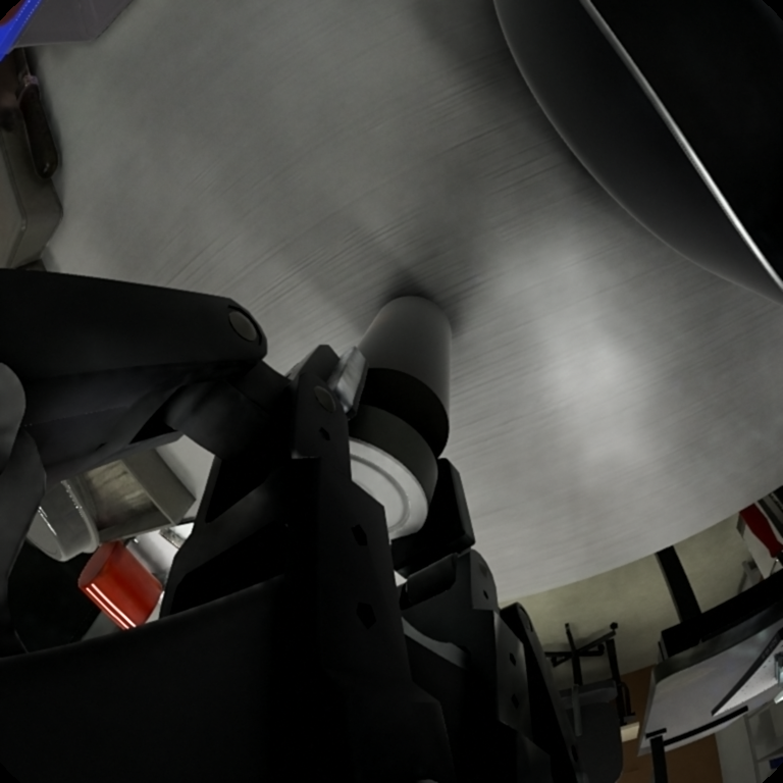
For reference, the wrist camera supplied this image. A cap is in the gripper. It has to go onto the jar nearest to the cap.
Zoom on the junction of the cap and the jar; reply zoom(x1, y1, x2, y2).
zoom(270, 340, 500, 570)
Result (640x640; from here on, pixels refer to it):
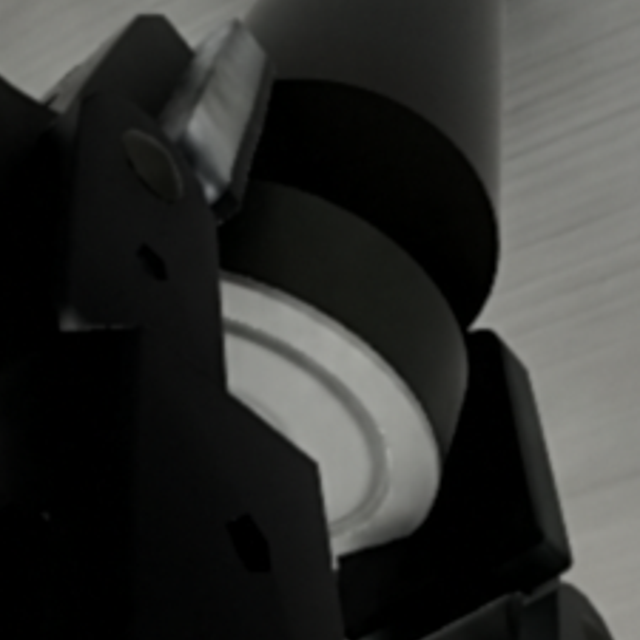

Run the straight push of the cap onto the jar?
Not yet. Tilt the cap's tail end 5.0 degrees to the right and 8.3 degrees nearer to the camera, pivoting on its leading end. Move the cap 2 mm to the right and 2 mm nearer to the camera. Then slide it straight on.

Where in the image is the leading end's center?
(264, 342)

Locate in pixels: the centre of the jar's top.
(313, 247)

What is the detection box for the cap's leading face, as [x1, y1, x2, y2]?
[80, 174, 466, 473]

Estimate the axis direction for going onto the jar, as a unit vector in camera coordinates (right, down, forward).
[0.15, -0.46, 0.87]

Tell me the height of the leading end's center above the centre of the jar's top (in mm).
15

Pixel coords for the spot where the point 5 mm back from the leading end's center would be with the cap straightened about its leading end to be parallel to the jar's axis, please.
(253, 374)

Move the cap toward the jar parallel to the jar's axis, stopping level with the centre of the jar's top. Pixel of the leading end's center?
(292, 259)

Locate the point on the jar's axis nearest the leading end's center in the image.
(287, 330)
